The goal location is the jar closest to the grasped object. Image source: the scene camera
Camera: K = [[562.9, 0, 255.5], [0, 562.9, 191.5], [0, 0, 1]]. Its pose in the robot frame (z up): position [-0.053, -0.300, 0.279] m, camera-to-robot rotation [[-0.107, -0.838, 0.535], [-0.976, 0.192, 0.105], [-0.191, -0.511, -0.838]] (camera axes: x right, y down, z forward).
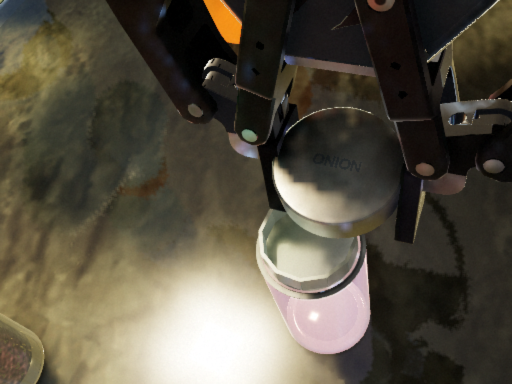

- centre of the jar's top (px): (307, 234)
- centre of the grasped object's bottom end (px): (340, 179)
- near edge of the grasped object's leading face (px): (352, 237)
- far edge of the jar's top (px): (300, 193)
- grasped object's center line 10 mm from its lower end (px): (337, 166)
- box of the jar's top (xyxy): [258, 192, 356, 281]
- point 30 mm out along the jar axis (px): (296, 194)
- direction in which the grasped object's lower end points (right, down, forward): [0.22, 0.41, 0.88]
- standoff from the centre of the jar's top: 23 mm
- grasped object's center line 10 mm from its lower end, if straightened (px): (338, 163)
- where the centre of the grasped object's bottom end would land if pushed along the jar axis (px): (344, 211)
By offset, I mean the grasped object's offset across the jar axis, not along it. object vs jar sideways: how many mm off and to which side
15 mm, right
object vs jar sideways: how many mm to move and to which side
15 mm, left
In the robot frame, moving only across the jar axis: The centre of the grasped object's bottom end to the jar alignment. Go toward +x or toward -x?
-x
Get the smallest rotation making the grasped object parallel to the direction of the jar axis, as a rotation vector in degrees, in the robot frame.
[2, 6, 0]
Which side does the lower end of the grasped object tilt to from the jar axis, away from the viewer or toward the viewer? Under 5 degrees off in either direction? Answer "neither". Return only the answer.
away
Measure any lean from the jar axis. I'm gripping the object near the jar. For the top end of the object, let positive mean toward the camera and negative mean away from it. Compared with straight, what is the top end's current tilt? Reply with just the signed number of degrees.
6
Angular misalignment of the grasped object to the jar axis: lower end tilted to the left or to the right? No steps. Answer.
right
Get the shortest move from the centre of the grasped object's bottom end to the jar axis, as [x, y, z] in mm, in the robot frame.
[-6.8, 15.3, 0.0]
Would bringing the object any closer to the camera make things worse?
No
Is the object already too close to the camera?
No
